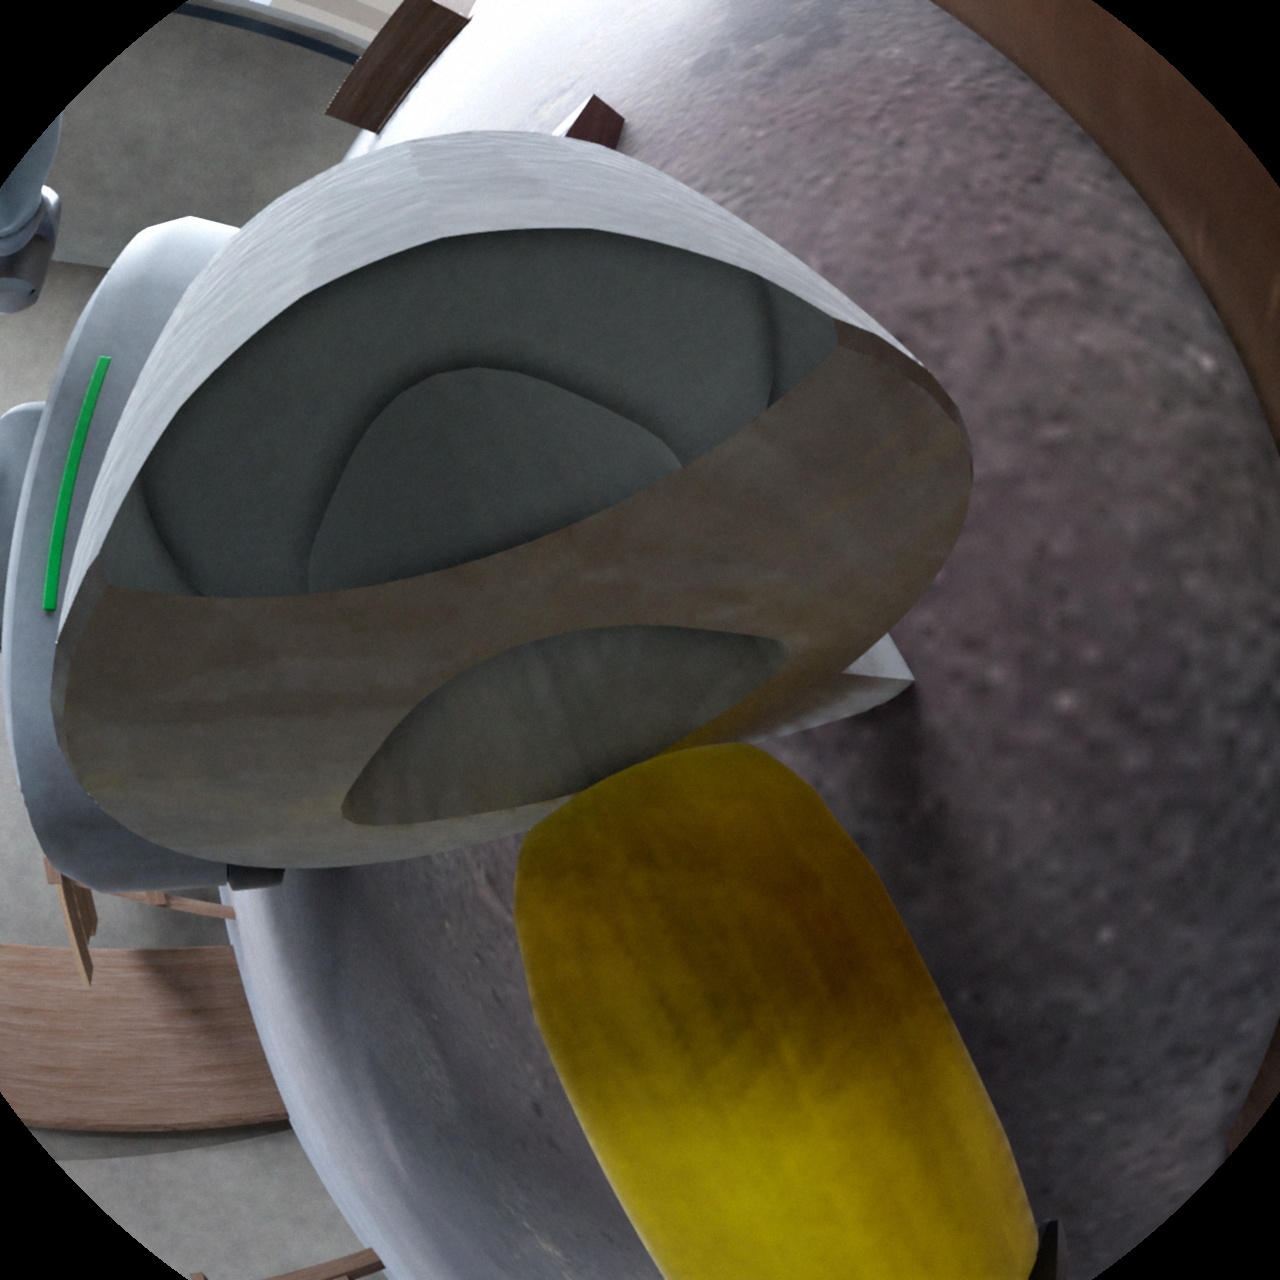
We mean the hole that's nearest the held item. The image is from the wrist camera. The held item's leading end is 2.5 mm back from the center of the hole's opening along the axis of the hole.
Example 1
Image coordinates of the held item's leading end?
(636, 788)
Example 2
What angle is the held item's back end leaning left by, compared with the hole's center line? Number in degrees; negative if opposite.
-1
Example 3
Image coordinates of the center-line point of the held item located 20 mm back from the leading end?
(718, 967)
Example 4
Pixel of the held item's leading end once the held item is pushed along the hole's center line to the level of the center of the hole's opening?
(627, 766)
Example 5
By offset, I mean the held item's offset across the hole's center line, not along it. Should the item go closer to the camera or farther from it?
Closer
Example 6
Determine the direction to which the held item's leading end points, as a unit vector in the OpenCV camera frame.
[-0.39, -0.80, 0.45]
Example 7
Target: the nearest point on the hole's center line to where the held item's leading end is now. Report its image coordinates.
(581, 777)
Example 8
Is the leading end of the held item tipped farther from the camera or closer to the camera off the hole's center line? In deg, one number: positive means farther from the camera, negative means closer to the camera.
4
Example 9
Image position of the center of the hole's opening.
(569, 747)
